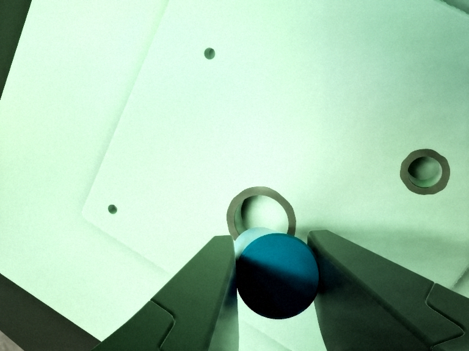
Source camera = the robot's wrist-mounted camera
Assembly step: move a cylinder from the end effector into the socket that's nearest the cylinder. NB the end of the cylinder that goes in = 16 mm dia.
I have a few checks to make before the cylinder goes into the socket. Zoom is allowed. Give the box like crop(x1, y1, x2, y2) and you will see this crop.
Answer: crop(100, 71, 380, 351)
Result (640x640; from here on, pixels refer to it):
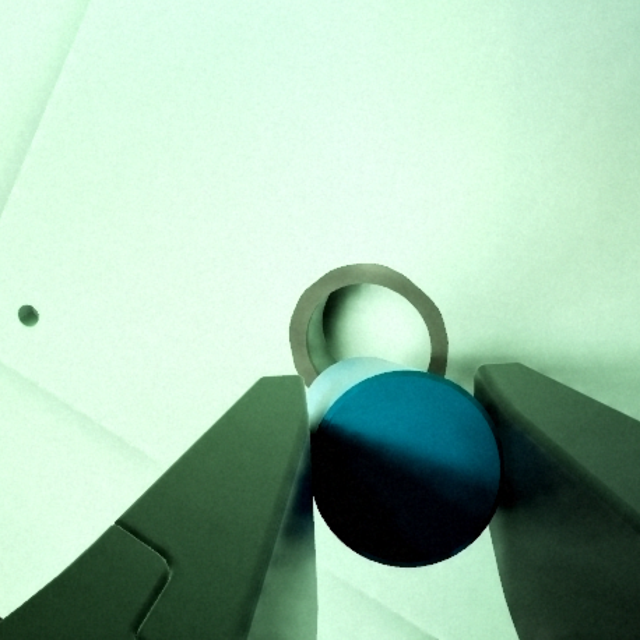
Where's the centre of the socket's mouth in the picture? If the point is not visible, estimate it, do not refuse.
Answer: (367, 345)
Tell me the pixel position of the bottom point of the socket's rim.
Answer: (366, 405)
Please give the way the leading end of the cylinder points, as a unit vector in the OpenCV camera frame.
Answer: [-0.02, 0.08, 1.00]
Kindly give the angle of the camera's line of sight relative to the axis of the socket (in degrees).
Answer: 23°
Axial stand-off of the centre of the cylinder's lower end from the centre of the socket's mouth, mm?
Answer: 12 mm
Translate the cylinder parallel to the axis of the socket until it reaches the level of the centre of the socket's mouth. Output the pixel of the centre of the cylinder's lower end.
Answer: (387, 386)
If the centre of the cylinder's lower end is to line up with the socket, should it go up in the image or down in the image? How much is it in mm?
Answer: up, 6 mm
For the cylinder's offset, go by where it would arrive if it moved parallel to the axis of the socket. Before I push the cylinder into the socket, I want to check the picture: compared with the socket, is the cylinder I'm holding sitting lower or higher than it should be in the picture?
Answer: lower
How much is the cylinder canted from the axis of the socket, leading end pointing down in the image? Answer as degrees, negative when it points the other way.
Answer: 19
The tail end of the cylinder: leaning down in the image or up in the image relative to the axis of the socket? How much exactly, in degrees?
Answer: up, 19°
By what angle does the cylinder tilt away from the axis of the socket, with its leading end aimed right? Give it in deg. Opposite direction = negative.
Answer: -17
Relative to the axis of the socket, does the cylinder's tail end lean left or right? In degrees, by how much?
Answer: right, 17°
